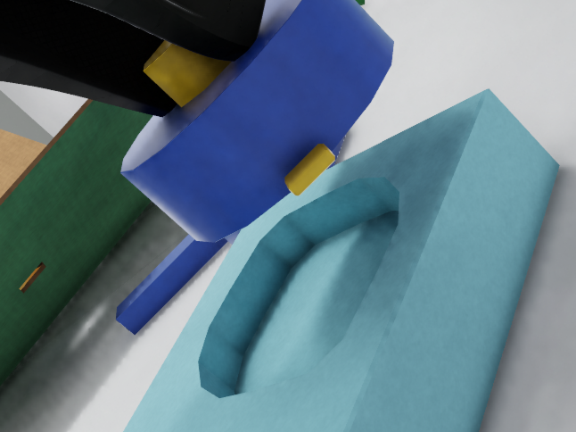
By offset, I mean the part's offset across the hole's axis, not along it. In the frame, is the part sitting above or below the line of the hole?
Above
